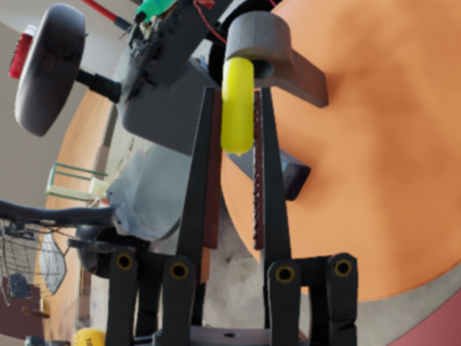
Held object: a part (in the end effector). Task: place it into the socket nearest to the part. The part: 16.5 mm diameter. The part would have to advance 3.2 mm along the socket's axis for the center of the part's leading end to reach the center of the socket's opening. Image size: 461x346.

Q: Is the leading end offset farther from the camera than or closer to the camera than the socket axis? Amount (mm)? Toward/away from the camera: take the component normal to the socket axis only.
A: closer, 5.7 mm
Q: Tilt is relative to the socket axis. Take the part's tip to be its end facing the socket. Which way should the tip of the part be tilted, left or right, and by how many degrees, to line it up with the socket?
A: Right, 3 degrees
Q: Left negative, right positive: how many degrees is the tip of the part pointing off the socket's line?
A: -3°
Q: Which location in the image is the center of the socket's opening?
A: (258, 69)
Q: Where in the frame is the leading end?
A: (238, 66)
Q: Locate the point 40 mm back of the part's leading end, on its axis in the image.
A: (237, 133)
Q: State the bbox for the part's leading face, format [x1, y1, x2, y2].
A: [223, 57, 253, 75]
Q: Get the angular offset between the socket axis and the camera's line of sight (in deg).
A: 52°
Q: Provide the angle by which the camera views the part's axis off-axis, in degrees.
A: 52°
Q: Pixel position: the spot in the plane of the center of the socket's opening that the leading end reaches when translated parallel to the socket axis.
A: (238, 62)
